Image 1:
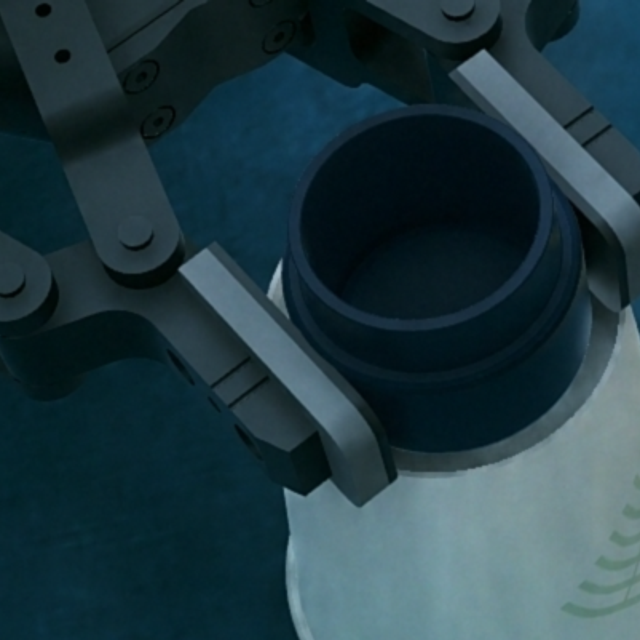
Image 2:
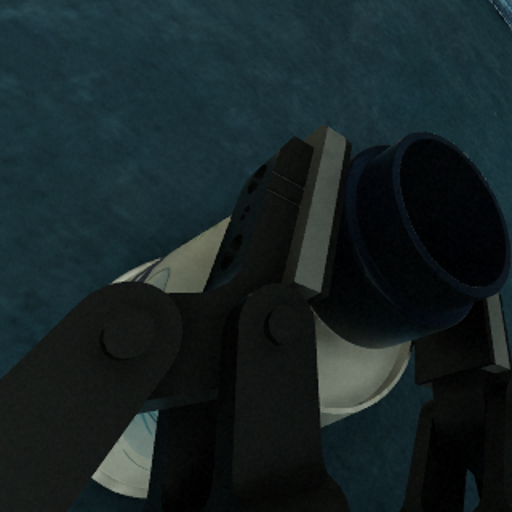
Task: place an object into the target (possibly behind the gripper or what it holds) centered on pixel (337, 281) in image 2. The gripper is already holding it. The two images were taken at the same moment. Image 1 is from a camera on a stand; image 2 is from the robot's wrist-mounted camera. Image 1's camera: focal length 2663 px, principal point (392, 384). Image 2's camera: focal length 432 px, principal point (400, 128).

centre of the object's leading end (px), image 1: (447, 331)
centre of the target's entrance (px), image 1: (442, 314)
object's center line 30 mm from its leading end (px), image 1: (420, 218)
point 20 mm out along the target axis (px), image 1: (427, 242)
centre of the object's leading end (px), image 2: (361, 257)
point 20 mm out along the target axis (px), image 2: (393, 251)
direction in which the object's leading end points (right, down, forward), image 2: [-0.68, 0.49, 0.54]
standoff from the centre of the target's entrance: 5 mm
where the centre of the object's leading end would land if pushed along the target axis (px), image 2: (348, 264)
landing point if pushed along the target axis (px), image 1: (451, 348)
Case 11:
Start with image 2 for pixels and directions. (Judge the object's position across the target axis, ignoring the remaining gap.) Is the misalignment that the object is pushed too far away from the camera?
Yes
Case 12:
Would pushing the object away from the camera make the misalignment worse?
Yes
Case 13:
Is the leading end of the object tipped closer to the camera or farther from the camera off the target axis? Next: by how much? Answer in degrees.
0°
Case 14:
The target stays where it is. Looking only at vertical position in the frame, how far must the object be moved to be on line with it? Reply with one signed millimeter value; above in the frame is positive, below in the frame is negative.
-2 mm
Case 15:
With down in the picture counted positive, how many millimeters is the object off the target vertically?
-2 mm
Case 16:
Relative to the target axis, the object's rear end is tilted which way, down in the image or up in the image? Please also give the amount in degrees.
down, 1°
